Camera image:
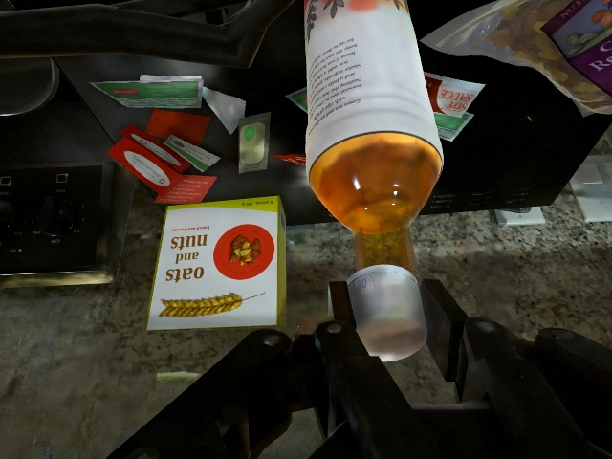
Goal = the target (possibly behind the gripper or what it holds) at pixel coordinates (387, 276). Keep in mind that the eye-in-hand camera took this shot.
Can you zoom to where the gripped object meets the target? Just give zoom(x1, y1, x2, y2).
zoom(290, 220, 450, 380)
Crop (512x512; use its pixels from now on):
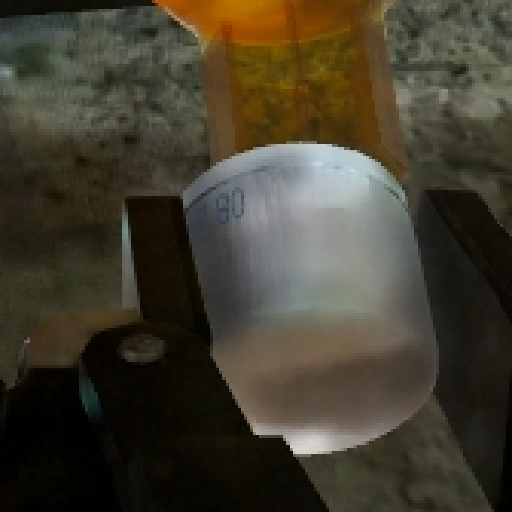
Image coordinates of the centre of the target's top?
[310, 181]
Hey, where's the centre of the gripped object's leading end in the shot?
[287, 226]
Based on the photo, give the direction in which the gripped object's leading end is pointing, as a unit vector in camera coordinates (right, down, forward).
[0.02, -0.65, 0.76]
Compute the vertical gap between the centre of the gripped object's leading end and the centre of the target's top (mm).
7.4 mm
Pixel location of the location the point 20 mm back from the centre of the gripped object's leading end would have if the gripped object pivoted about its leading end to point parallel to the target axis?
[309, 381]
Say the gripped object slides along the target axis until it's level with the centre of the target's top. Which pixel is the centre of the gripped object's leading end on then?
[280, 174]
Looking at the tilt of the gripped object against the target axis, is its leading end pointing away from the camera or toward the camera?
Away
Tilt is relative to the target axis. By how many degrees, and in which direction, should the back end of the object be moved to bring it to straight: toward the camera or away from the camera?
19°, away from the camera
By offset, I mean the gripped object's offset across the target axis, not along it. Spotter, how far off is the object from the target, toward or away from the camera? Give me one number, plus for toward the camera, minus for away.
+3.5 mm
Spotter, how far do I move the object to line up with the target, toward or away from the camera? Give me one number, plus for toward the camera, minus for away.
-3.5 mm
